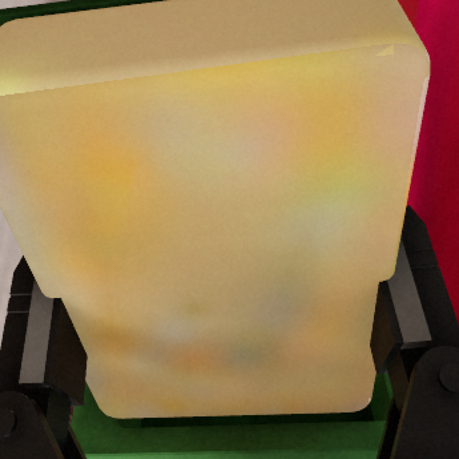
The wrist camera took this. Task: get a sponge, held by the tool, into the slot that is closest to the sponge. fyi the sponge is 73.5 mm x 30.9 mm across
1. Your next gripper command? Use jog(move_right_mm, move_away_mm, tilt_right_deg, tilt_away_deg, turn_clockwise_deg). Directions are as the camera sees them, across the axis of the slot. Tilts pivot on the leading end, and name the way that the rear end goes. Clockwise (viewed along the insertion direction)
jog(4.6, -0.2, 0, 1, 0)

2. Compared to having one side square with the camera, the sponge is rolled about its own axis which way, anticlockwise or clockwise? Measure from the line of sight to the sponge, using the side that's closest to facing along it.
Clockwise

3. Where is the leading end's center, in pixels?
[231, 367]

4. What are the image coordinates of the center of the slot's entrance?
[247, 369]

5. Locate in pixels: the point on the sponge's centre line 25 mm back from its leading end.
[223, 317]

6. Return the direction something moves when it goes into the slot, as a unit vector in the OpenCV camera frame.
[0.15, 0.74, 0.66]

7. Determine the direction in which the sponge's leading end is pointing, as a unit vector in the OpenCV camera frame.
[0.14, 0.73, 0.67]

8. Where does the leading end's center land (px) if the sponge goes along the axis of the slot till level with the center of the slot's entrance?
[231, 370]

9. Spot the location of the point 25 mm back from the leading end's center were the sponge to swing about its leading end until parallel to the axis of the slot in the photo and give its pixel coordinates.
[222, 317]

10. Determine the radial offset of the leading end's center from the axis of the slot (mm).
5
